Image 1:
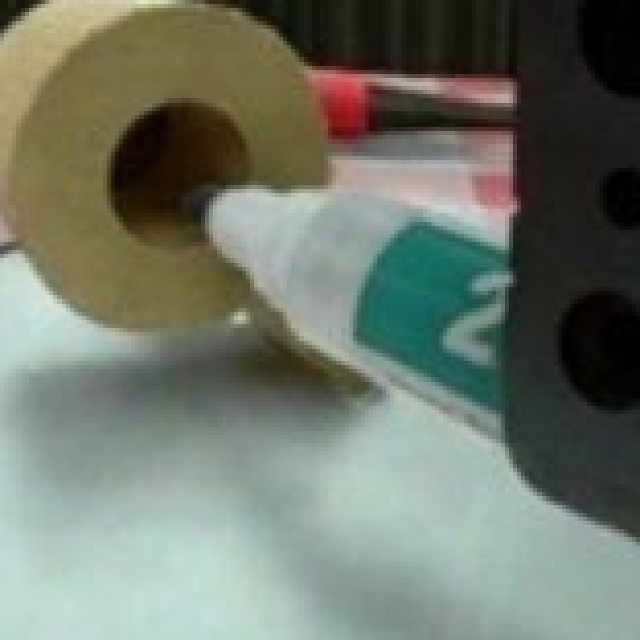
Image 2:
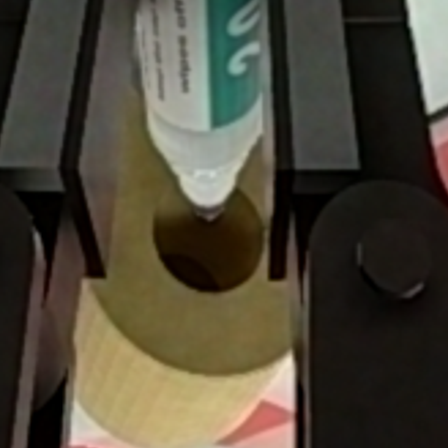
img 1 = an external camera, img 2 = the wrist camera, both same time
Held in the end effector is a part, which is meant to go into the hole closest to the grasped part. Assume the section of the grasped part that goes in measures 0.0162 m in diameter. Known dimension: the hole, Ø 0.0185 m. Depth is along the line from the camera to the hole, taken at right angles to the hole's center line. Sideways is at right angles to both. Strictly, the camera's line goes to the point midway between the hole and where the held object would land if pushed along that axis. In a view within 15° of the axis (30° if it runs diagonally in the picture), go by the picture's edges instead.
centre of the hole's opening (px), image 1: (181, 176)
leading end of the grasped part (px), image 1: (184, 197)
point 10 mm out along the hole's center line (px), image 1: (214, 198)
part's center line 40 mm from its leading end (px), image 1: (447, 314)
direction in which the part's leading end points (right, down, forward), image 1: [-0.53, -0.26, 0.81]
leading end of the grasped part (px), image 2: (209, 215)
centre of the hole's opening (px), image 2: (209, 232)
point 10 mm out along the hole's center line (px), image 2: (223, 202)
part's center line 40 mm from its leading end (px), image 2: (202, 59)
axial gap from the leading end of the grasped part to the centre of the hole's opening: 0.6 mm
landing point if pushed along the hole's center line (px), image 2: (208, 216)
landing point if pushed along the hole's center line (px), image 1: (183, 195)
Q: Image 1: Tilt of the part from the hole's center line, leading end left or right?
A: left
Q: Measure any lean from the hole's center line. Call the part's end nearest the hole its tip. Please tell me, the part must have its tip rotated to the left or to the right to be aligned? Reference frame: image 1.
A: To the right.
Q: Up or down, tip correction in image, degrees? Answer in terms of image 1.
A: Down 2°
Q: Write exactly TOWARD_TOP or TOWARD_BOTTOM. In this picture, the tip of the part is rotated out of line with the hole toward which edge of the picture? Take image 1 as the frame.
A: TOWARD_TOP
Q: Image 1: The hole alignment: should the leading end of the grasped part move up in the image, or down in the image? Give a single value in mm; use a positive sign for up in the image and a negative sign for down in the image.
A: +2.4
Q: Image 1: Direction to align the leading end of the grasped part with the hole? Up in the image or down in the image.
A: up
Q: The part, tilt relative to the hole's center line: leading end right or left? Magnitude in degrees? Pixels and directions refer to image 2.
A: right, 14°
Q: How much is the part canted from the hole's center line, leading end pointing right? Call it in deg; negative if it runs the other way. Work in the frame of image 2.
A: +14
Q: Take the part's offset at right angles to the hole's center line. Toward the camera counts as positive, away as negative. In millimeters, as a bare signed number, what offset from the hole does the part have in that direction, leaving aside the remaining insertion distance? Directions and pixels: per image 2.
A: -2.1
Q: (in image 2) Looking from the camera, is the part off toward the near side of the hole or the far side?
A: Far side
